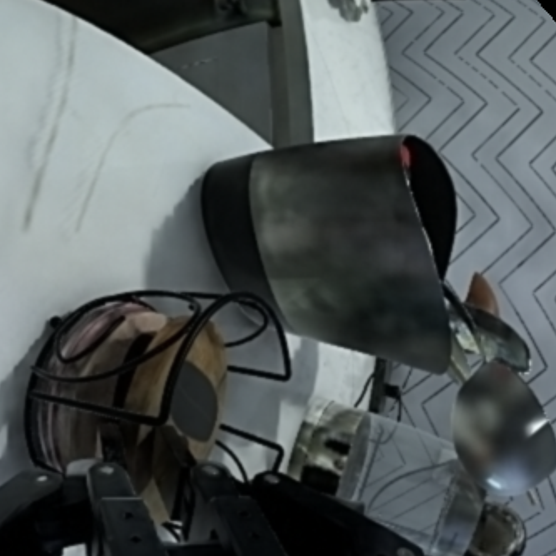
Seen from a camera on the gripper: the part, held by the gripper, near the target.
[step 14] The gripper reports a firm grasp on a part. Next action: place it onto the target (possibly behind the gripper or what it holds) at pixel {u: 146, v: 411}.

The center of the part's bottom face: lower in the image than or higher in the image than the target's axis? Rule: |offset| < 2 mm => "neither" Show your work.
Leading end at [171, 419], target at [146, 411]
Gap along the axis ≈ 15.8 mm
Pushed straight on, it lands at [146, 412]
Its miss has a component of 0.2 px down in the image
Scale that way ≈ 2.0 px/mm
Offset = 0.2 / 2.0 = 0.1 mm
So: neither
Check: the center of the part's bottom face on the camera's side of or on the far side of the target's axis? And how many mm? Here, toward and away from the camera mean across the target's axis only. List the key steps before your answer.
Leading end at [171, 419], target at [146, 411]
Gap along the axis ≈ 15.8 mm
Pushed straight on, it lands at [146, 412]
Its miss has a component of 0.8 px away from the camera
Scale that way ≈ 1.22 px/mm
Offset = 0.8 / 1.22 = 0.7 mm
So: far side, 0.7 mm
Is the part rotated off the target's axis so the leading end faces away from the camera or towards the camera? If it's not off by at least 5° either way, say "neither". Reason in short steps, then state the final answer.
If it were straight, the part would be seen about 56° from end-on
It's seen about 67° from end-on
Its tail end leans 67 - 56 = 11° away from the camera, so its leading end points towards the camera
So: towards
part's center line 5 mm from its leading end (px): [180, 422]
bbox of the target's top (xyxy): [70, 312, 201, 504]
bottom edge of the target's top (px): [116, 505]
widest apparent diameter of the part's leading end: 210 px
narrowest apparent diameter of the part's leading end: 84 px
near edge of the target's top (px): [75, 390]
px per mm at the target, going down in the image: 2.0
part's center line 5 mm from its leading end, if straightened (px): [180, 422]
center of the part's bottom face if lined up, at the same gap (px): [171, 419]
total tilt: 11°
